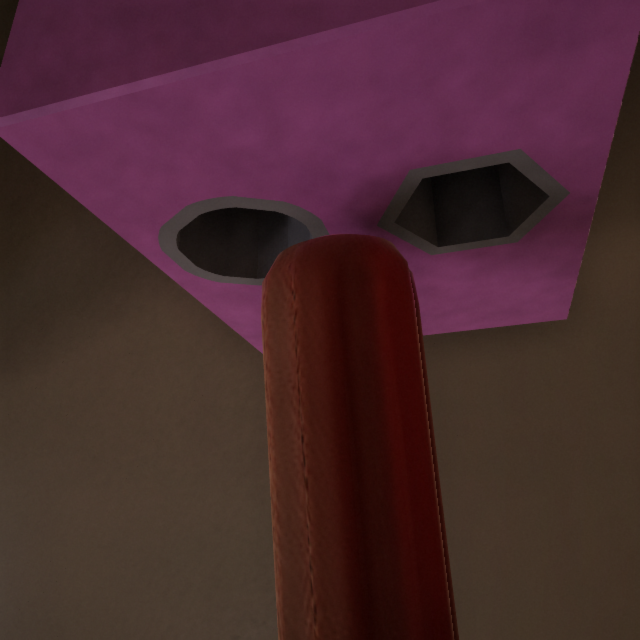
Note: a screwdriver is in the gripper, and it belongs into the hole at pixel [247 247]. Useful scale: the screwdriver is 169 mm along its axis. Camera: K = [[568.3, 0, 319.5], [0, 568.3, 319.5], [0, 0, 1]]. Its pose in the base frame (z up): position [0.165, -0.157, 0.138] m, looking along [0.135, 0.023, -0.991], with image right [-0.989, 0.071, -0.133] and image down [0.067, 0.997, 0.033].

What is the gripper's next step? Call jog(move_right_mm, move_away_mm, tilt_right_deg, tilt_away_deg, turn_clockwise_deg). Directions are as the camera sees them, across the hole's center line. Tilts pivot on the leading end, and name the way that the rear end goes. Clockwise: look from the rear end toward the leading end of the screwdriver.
jog(-11.0, 11.1, -4, -9, 0)
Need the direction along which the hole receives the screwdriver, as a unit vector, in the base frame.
[0.00, -0.91, -0.41]
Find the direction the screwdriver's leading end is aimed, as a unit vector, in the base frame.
[0.04, -0.97, -0.25]
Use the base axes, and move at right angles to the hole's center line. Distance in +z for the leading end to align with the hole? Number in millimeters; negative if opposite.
-7.8
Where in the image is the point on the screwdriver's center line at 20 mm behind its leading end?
[349, 413]
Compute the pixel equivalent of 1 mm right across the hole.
7.3
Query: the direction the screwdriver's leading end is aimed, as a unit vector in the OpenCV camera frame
[-0.08, -0.97, 0.23]
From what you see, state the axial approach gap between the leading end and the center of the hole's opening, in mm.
5.5 mm
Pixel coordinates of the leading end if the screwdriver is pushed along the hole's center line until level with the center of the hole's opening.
[333, 203]
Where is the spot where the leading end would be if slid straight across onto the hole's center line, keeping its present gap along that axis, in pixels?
[246, 282]
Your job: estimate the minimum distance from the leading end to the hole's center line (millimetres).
15.6 mm
